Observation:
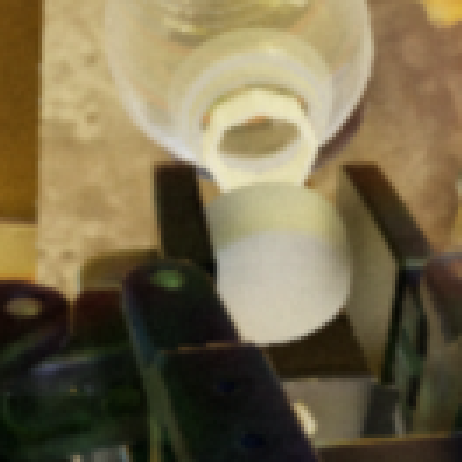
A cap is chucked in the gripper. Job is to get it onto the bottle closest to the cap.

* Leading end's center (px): (264, 246)
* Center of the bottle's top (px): (262, 156)
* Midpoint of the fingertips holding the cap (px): (262, 215)
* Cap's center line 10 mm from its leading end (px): (272, 285)
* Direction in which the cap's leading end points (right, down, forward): [-0.02, -0.58, 0.82]
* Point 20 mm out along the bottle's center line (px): (274, 219)
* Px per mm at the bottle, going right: 5.0
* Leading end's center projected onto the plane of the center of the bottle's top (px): (245, 136)
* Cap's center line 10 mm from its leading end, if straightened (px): (271, 287)

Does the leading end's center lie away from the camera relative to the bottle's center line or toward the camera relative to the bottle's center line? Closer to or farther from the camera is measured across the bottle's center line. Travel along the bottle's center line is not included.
Toward

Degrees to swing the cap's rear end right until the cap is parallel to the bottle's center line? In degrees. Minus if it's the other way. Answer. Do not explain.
-1
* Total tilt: 2°
